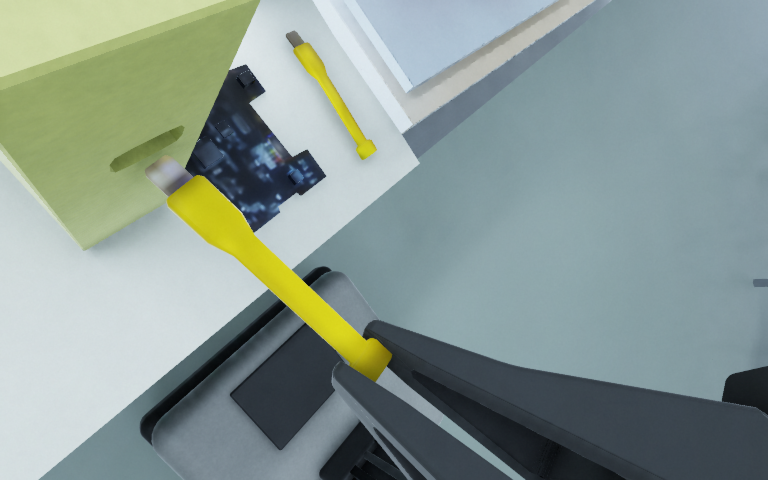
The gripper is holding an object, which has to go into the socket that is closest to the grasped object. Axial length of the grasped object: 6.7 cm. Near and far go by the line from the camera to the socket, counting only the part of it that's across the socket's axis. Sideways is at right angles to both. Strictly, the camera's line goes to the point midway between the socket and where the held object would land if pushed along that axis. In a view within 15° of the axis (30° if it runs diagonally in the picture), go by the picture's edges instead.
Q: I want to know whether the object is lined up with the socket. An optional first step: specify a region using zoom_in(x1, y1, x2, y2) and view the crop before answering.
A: zoom_in(60, 40, 340, 320)
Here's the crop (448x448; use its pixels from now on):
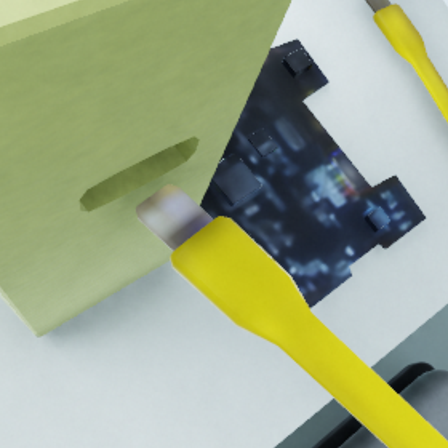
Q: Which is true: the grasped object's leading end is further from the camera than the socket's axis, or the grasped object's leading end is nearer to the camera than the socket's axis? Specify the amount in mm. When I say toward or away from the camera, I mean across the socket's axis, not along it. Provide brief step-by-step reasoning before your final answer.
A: Leading end at (152, 196), socket at (141, 174)
Gap along the axis ≈ 2.1 mm
Pushed straight in, it lands at (140, 182)
Its miss has a component of 6.9 px further from the camera
Scale that way ≈ 2.06 px/mm
Offset = 6.9 / 2.06 = 3.3 mm
So: Further, 3.3 mm
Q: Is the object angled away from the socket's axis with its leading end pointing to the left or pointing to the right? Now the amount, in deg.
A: Left, 8 degrees
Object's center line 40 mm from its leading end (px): (380, 409)
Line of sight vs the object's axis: 75 degrees
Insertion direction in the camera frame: [-0.55, -0.80, -0.23]
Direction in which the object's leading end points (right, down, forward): [-0.68, -0.70, -0.21]
